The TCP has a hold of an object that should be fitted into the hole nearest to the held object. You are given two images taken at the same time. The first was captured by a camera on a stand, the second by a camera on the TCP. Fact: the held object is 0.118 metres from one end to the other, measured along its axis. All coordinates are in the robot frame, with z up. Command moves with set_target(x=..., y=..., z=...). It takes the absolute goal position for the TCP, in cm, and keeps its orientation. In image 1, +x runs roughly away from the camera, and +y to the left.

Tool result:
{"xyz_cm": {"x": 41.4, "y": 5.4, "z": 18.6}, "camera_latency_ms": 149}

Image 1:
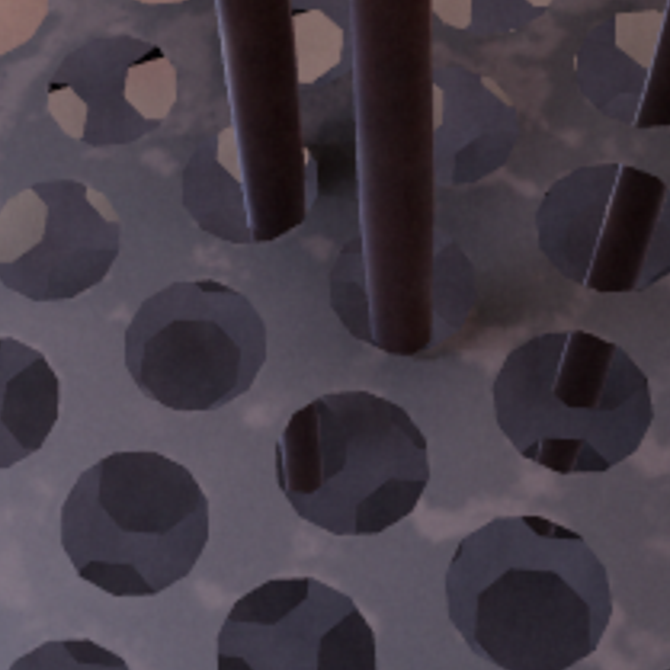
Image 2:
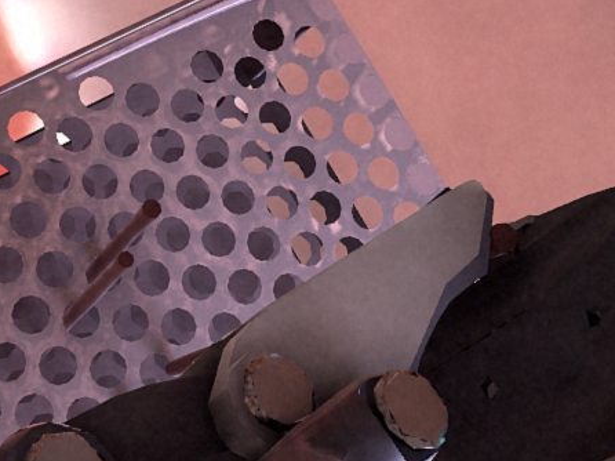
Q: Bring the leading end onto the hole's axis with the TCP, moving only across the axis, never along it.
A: set_target(x=41.7, y=5.4, z=18.6)
